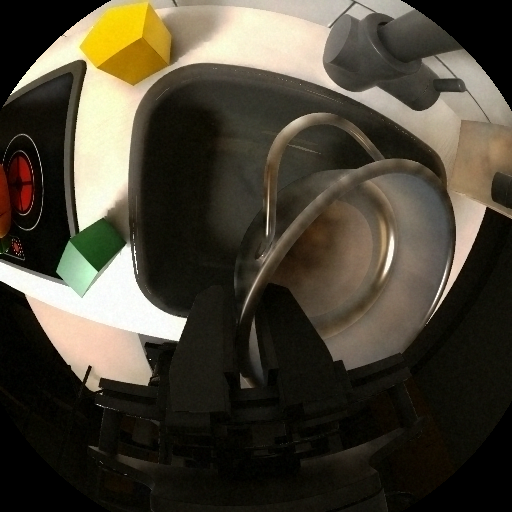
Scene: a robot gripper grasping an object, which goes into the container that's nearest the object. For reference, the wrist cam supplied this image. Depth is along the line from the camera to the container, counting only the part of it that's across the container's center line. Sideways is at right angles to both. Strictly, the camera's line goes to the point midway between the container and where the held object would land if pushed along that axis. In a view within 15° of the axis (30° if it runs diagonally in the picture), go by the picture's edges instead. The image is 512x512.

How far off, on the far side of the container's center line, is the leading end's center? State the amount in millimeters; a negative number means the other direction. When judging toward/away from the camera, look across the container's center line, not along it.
+13.8

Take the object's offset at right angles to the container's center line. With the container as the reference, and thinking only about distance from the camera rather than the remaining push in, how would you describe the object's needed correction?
Closer to the camera

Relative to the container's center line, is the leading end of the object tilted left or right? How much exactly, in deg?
left, 10°
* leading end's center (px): (324,265)
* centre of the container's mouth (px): (313,232)
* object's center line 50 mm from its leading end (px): (379,313)
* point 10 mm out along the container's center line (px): (318,239)
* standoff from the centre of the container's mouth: 15.5 mm
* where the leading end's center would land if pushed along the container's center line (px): (316,253)
